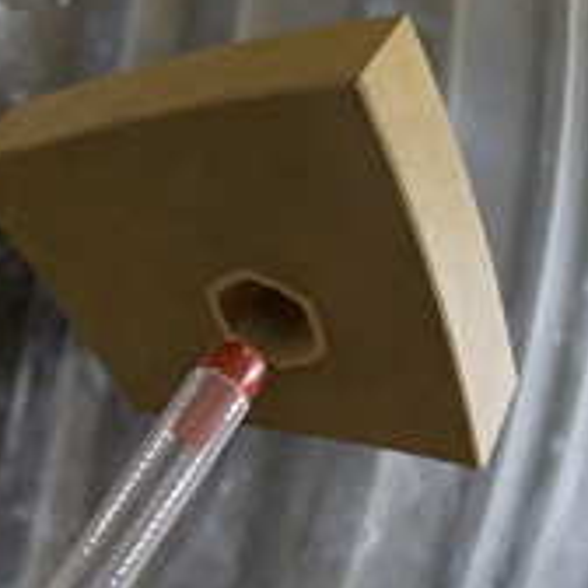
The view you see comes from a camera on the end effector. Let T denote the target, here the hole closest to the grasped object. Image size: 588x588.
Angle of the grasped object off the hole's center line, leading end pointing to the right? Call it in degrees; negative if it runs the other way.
0

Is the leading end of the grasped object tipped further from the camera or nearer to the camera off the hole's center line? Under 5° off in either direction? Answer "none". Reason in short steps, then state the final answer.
If it were straight, the grasped object would be seen about 53° from end-on
It's seen about 66° from end-on
Its rear end leans 66 - 53 = 13° further from the camera, so its leading end points nearer to the camera
Answer: nearer

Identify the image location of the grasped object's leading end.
(245, 351)

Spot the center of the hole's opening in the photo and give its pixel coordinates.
(265, 320)

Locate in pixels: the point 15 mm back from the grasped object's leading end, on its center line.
(179, 449)

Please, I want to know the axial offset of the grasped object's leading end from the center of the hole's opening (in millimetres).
7.7 mm

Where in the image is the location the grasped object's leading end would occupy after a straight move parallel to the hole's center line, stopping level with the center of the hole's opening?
(271, 310)

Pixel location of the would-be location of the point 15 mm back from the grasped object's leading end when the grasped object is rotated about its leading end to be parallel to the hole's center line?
(186, 441)
